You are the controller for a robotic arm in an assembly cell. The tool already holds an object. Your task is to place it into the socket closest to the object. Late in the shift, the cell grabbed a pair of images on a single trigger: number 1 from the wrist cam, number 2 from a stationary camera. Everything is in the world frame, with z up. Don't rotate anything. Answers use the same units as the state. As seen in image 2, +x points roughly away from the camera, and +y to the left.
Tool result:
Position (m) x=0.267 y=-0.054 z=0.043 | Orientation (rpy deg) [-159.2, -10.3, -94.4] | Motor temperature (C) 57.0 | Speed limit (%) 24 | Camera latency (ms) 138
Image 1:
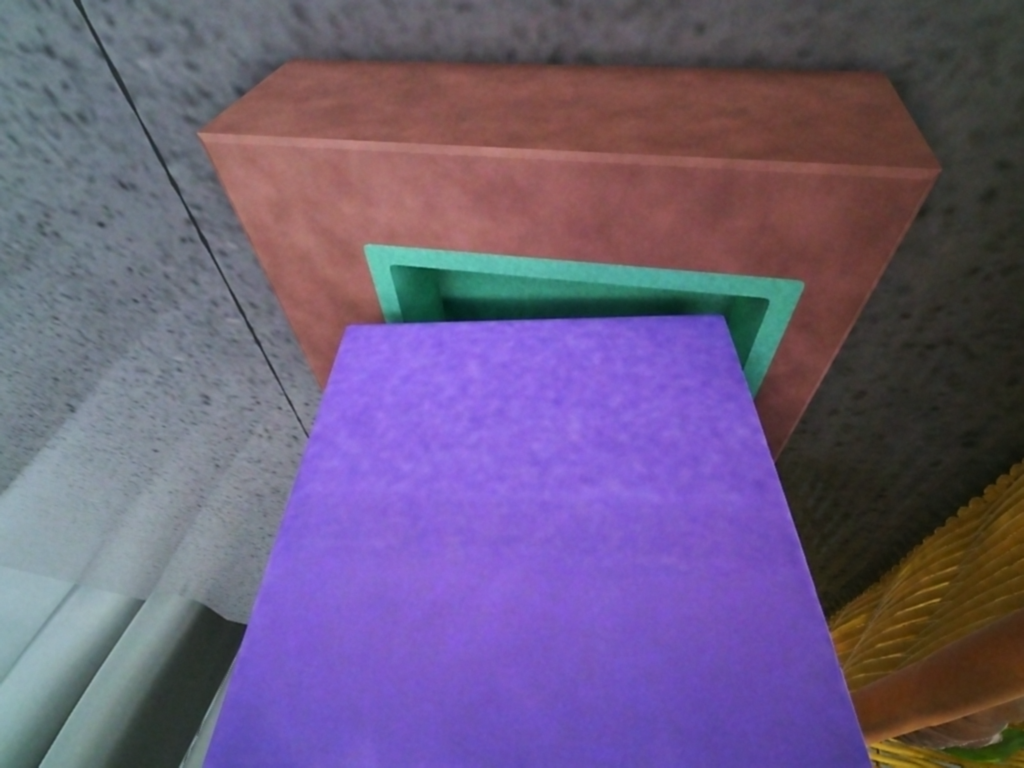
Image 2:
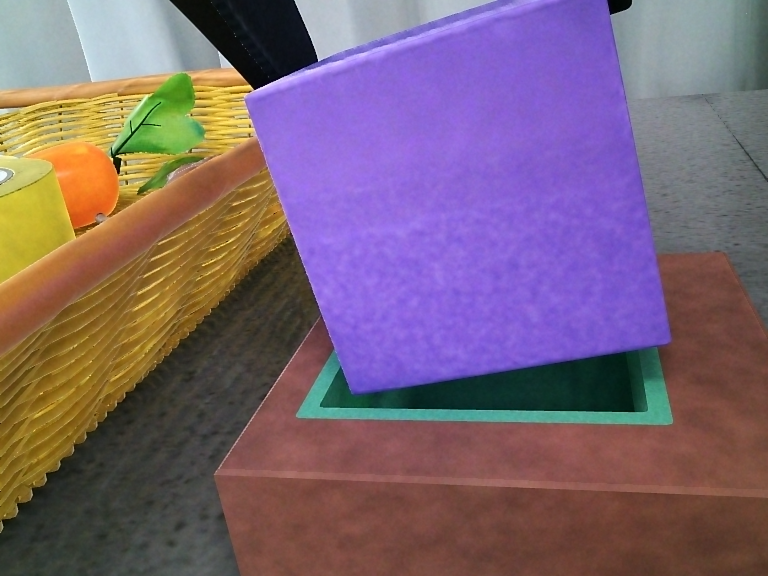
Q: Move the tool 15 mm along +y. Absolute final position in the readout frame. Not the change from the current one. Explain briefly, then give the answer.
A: Now at x=0.267 y=-0.054 z=0.043
Move by x=0.000 y=0.015 z=0.000
x: 0.267 + 0.000 = 0.267
y: -0.054 + 0.015 = -0.039
z: 0.043 + 0.000 = 0.043
Final answer: x=0.267 y=-0.039 z=0.043
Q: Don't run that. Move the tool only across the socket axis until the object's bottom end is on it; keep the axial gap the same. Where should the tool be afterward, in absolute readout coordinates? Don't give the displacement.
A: x=0.264 y=-0.049 z=0.043
